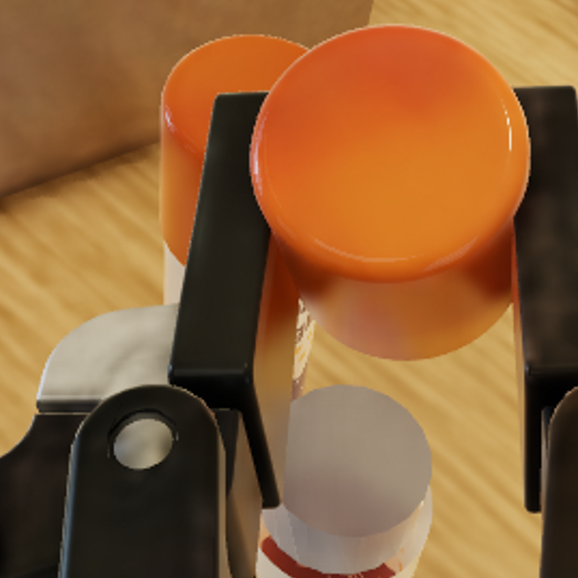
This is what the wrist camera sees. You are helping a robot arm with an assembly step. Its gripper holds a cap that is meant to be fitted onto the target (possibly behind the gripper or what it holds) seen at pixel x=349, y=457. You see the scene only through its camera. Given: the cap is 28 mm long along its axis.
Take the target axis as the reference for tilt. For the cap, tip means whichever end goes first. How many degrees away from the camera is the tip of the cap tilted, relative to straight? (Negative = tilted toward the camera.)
19°
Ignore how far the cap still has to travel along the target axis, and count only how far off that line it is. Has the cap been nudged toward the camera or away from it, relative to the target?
Away from it
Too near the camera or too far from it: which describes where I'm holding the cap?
Too far from it.
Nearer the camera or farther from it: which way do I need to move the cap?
Nearer the camera.
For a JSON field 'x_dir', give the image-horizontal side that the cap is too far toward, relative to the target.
right
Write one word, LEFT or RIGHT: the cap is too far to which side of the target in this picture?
RIGHT
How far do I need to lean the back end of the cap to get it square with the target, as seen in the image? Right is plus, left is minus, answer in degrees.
8°
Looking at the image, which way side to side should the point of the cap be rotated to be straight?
Left
